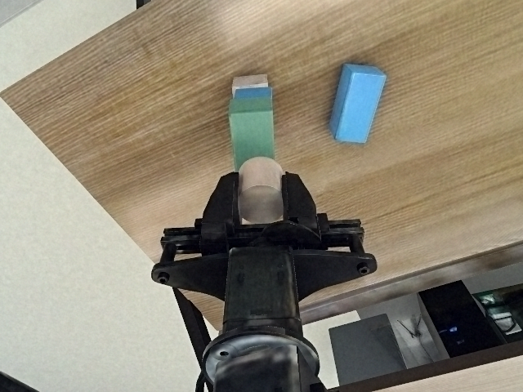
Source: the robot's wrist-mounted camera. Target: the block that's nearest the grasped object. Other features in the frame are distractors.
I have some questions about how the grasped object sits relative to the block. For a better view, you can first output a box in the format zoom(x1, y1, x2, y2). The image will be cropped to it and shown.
zoom(190, 60, 380, 250)
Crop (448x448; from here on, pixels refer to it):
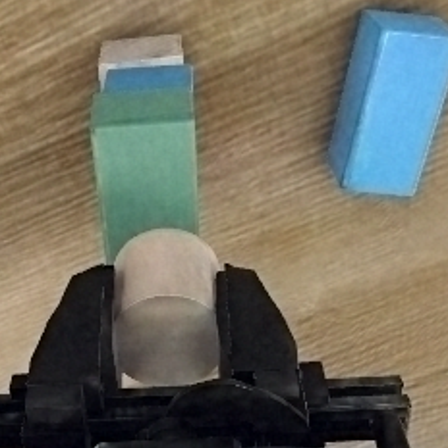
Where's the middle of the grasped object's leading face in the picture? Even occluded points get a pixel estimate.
(166, 273)
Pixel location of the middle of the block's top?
(149, 220)
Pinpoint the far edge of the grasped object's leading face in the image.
(166, 315)
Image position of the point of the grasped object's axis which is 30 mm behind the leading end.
(167, 343)
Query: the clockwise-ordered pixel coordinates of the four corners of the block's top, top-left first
(89, 126), (195, 120), (202, 302), (110, 307)
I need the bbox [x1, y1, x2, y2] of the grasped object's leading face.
[113, 227, 219, 315]
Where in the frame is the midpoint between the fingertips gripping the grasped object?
(167, 302)
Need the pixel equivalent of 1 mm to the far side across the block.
2.9
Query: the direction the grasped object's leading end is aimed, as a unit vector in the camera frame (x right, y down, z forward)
[-0.01, -0.61, 0.79]
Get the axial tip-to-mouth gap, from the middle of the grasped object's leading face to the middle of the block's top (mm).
34 mm
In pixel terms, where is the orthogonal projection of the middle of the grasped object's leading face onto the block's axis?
(148, 278)
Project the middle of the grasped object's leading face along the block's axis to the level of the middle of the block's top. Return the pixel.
(165, 215)
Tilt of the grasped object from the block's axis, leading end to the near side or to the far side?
Near side
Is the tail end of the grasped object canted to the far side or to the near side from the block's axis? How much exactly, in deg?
Far side, 2.8 deg
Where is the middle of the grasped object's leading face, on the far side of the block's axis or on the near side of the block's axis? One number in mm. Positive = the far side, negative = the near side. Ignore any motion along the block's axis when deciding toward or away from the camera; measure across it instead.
-2
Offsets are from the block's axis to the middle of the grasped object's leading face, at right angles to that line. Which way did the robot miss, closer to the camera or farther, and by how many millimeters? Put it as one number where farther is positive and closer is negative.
-2 mm
